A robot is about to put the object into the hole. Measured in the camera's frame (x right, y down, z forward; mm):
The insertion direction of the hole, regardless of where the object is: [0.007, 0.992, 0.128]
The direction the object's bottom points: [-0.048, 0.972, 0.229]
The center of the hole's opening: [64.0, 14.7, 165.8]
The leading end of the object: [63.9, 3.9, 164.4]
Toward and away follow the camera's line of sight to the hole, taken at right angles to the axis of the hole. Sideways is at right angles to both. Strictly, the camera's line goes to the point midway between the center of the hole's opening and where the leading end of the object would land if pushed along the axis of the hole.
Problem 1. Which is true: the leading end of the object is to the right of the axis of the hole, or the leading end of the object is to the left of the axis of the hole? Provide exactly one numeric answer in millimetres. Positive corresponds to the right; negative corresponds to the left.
0.0
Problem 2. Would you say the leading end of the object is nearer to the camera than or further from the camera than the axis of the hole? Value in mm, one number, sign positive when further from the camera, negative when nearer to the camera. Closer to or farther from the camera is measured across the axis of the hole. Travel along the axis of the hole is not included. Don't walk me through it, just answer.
0.0
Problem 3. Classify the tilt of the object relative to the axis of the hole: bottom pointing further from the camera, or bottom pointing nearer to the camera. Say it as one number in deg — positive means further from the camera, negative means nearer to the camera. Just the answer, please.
4.4
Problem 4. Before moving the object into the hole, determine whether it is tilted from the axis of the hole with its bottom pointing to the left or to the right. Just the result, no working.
left
